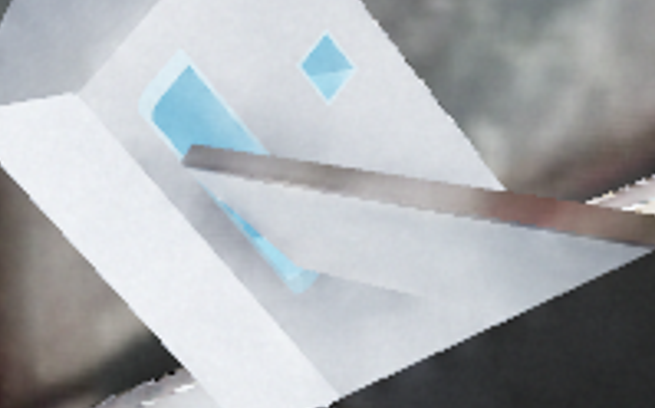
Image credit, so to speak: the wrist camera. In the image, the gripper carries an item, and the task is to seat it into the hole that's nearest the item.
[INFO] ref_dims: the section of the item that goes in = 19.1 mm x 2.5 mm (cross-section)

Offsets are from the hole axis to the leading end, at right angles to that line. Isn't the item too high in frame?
No
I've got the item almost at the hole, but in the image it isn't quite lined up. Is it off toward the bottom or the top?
bottom
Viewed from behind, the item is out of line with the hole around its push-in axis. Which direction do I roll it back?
Clockwise
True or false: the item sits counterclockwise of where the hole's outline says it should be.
True.
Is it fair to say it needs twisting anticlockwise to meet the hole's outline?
No
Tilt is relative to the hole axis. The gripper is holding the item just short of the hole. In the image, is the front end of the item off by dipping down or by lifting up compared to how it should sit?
up
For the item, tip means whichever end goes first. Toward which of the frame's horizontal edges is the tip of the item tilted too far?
Toward the top edge
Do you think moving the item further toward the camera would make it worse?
Yes
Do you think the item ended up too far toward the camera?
Yes
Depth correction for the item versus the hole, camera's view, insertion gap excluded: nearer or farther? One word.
farther
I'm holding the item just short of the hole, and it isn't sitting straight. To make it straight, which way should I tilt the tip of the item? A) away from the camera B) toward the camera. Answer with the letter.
B
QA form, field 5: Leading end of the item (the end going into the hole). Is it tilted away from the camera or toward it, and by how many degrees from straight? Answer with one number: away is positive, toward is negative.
3°
